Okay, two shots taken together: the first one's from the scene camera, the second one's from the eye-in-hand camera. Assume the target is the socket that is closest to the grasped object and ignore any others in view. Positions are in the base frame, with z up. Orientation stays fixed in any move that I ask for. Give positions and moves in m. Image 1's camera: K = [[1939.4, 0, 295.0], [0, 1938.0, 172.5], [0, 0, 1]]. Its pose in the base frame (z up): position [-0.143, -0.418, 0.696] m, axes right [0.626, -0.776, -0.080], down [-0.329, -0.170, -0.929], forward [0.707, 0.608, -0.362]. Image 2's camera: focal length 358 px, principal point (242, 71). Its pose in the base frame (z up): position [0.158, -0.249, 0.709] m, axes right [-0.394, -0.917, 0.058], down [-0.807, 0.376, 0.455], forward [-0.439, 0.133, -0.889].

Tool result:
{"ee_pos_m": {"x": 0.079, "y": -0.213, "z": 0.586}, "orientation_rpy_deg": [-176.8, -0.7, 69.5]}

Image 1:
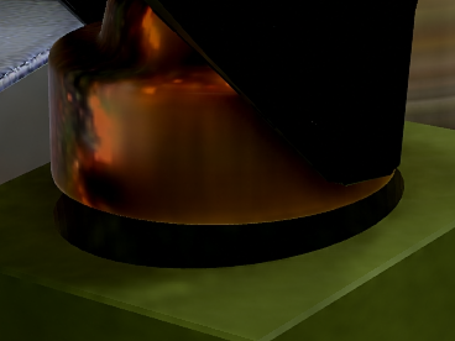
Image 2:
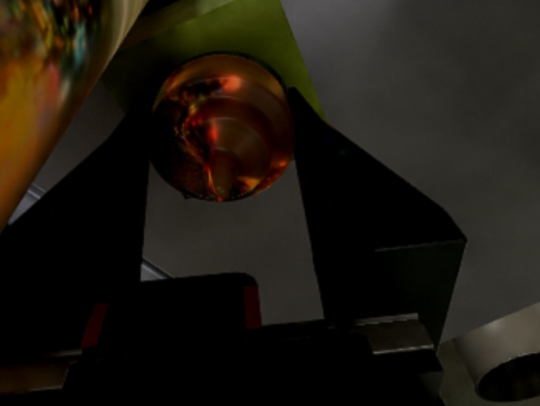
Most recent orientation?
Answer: [-176.8, -0.7, 69.5]
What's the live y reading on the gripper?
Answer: -0.213
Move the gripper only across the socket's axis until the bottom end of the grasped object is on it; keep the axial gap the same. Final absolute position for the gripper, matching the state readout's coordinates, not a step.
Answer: {"x": 0.078, "y": -0.214, "z": 0.586}
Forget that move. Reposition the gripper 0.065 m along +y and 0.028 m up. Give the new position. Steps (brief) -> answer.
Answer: Now at {"x": 0.079, "y": -0.213, "z": 0.586}
Move by {"x": 0.000, "y": 0.065, "z": 0.028}
x: 0.079 + 0.000 = 0.079
y: -0.213 + 0.065 = -0.148
z: 0.586 + 0.028 = 0.614
Answer: {"x": 0.079, "y": -0.148, "z": 0.614}
